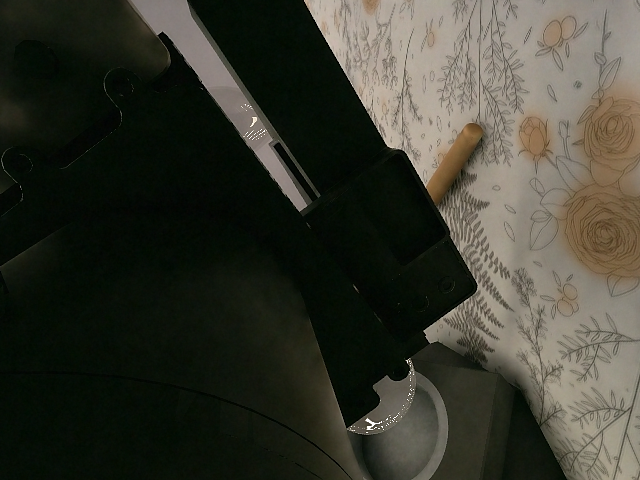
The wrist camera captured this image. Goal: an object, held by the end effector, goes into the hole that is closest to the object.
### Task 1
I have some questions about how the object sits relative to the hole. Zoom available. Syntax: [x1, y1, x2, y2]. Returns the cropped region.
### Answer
[250, 220, 510, 480]
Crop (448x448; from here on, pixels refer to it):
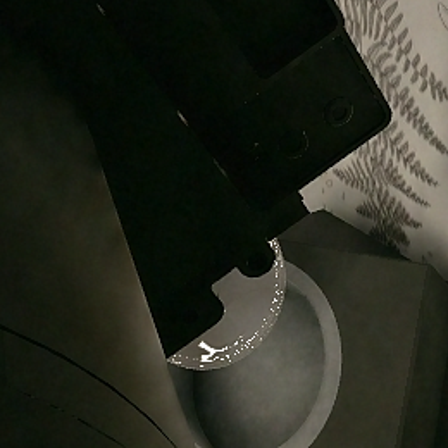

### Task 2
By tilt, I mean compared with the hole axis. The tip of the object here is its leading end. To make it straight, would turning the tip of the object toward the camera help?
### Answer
Yes

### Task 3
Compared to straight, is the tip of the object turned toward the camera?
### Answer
No

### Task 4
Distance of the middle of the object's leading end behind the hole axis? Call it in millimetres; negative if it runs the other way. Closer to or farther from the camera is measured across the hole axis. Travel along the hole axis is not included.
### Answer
20.1

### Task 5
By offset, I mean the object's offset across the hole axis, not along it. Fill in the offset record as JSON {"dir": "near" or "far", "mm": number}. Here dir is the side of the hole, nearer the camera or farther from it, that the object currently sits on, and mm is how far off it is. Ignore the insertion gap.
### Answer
{"dir": "far", "mm": 20.1}

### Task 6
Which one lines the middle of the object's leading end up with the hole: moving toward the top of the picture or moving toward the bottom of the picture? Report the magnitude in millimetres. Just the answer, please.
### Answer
15.5 mm down

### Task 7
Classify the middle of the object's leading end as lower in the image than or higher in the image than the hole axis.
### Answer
higher
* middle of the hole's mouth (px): [239, 355]
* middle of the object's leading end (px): [202, 276]
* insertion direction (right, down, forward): [0.60, 0.61, 0.52]
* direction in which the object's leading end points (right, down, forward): [0.43, 0.53, 0.73]
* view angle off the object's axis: 23 degrees
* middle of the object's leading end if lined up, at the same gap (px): [215, 338]
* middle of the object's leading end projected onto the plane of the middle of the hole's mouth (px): [225, 295]
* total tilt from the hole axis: 17 degrees
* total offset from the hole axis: 25.4 mm
